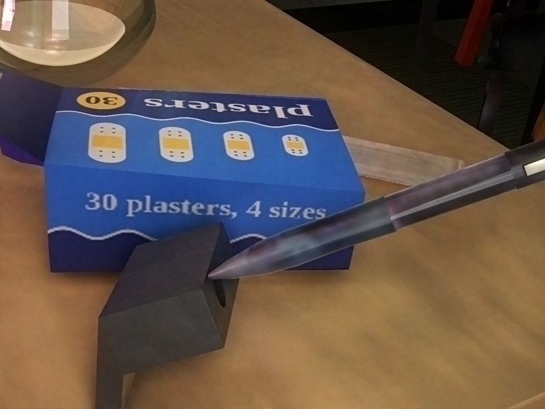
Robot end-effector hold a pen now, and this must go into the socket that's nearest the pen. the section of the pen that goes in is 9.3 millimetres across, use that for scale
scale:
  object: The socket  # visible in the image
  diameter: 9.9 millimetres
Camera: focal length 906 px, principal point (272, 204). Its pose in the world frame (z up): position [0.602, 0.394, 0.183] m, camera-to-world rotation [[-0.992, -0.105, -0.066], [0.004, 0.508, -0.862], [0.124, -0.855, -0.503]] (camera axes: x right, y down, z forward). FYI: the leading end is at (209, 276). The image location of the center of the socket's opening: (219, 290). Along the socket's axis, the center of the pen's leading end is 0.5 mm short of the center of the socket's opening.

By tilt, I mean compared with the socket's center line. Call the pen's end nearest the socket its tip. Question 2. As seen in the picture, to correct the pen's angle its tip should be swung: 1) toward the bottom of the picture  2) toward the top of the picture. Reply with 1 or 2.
2
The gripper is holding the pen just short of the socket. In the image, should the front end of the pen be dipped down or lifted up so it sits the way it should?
up
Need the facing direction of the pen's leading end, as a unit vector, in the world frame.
[0.87, 0.01, -0.49]
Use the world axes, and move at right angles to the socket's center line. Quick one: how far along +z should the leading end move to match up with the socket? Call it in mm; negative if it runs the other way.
-8
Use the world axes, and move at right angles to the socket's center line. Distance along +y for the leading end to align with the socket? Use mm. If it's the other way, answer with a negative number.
-6
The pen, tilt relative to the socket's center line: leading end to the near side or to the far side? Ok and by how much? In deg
1 degree to the far side
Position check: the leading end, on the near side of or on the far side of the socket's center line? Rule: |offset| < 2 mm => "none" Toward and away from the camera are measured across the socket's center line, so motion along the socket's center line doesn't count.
Near side
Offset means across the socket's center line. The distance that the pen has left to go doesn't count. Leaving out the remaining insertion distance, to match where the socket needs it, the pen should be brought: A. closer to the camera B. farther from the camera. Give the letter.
B
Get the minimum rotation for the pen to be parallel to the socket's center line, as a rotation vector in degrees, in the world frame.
[0, -4, -1]
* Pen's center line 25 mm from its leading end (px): (296, 246)
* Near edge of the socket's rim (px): (215, 291)
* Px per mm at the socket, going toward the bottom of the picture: 3.7
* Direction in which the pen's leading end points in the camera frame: [-0.93, 0.33, 0.18]
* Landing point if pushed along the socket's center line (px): (207, 277)
